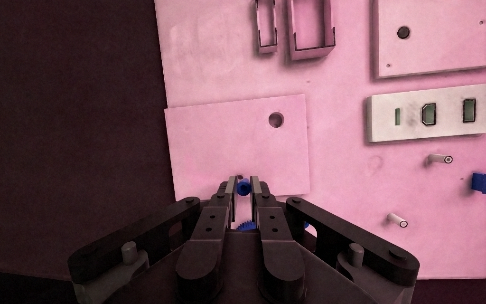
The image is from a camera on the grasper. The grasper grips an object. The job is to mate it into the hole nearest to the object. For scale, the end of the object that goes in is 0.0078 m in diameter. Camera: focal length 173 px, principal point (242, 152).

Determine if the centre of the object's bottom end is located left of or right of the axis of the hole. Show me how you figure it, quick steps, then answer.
Leading end at (245, 181), hole at (239, 178)
Gap along the axis ≈ 14.9 mm
Pushed straight in, it lands at (246, 178)
Its miss has a component of 6.6 px right
Scale that way ≈ 0.92 px/mm
Offset = 6.6 / 0.92 = 7.2 mm
Answer: Right

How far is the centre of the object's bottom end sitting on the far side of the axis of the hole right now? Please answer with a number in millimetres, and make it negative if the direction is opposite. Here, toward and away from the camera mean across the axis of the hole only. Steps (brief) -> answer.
Leading end at (245, 181), hole at (239, 178)
Gap along the axis ≈ 14.9 mm
Pushed straight in, it lands at (246, 178)
Its miss has a component of 2.7 px closer to the camera
Scale that way ≈ 0.9 px/mm
Offset = 2.7 / 0.9 = 3.0 mm
Answer: -3.0

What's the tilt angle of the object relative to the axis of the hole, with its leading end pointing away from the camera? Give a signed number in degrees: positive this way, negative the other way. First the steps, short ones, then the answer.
If it were straight, the object would be seen about 16° from end-on
It's seen about 13° from end-on
Its rear end leans 16 - 13 = 3° closer to the camera, so its leading end points farther from the camera
Answer: 3

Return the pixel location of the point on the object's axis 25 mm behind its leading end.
(243, 188)

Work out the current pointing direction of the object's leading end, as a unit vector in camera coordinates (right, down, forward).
[0.09, -0.05, 0.99]

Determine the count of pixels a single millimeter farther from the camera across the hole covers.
0.9
